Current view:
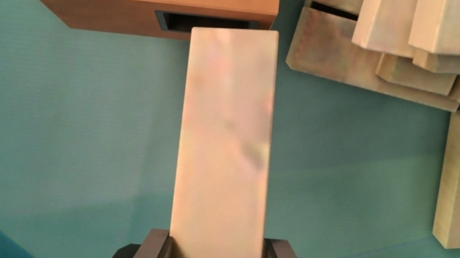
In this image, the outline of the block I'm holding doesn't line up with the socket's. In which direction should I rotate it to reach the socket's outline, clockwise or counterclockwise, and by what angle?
Clockwise, 9°.
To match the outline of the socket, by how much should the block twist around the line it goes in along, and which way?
Clockwise, 9°.
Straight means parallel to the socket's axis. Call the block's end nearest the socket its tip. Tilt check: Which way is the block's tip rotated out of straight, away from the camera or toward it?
The tip is rotated 5° away from the camera.
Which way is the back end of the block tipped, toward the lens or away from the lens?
Toward the lens
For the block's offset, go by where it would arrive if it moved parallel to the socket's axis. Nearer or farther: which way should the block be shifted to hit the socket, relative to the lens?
Farther
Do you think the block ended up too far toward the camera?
Yes
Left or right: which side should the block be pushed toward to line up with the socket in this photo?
left
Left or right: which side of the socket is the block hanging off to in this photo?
right
